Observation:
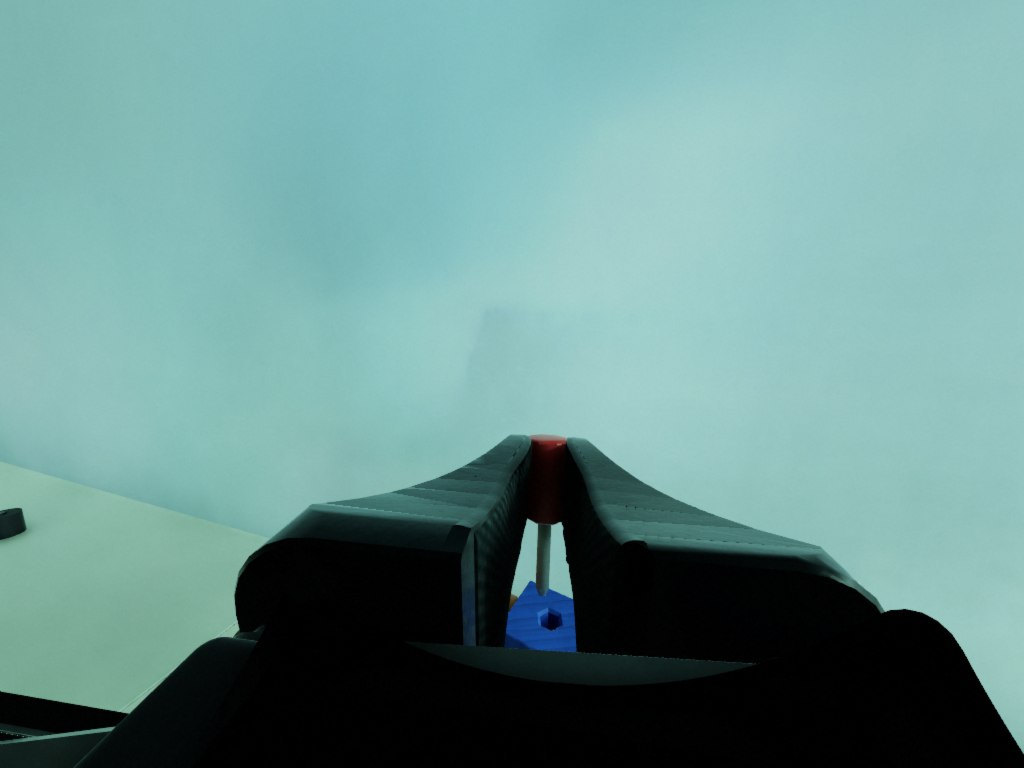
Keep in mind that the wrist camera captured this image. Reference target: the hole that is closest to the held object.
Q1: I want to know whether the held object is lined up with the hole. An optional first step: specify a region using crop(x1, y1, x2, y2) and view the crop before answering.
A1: crop(460, 510, 620, 670)
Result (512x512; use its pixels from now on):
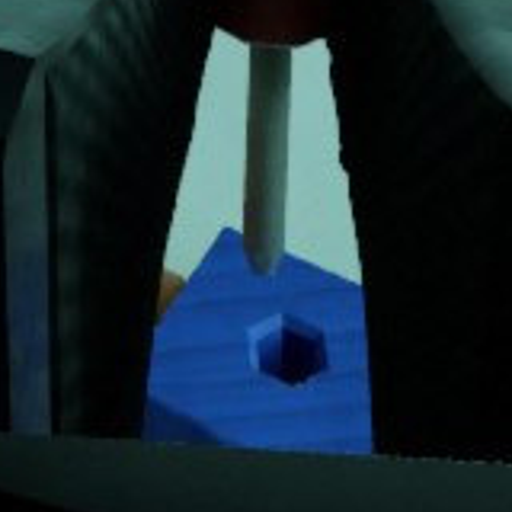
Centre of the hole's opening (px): (288, 348)
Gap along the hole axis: 6.4 mm
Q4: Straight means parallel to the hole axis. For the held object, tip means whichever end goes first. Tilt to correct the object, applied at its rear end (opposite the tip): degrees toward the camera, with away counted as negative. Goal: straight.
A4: 8.5°
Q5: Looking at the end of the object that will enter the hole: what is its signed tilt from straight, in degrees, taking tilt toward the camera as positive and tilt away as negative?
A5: 8.5°
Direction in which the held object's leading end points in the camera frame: [-0.04, 1.00, 0.01]
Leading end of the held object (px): (262, 271)
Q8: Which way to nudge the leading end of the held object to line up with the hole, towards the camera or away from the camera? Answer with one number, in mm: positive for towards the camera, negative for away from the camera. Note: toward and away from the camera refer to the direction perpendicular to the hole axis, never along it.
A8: 1.6
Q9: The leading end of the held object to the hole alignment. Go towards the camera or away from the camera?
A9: Towards
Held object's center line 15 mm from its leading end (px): (268, 115)
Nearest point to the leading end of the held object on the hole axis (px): (291, 289)
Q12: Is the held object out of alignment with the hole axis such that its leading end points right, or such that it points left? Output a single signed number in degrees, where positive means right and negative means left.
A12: 0.6
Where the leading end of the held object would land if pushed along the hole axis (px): (259, 329)
